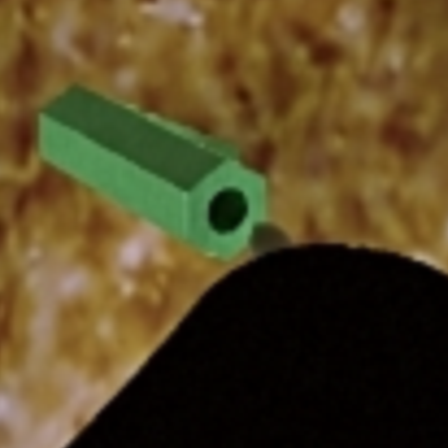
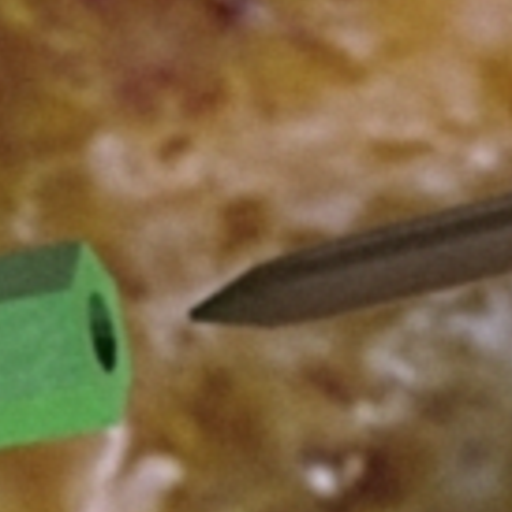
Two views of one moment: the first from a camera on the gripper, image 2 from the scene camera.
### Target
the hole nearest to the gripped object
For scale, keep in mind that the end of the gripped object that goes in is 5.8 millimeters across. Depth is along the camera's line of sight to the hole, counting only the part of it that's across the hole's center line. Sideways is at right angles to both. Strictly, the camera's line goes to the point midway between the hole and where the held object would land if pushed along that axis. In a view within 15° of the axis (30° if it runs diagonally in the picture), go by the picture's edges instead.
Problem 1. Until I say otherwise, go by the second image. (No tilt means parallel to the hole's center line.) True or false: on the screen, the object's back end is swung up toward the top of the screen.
True
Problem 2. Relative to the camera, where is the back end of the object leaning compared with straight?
Toward the camera
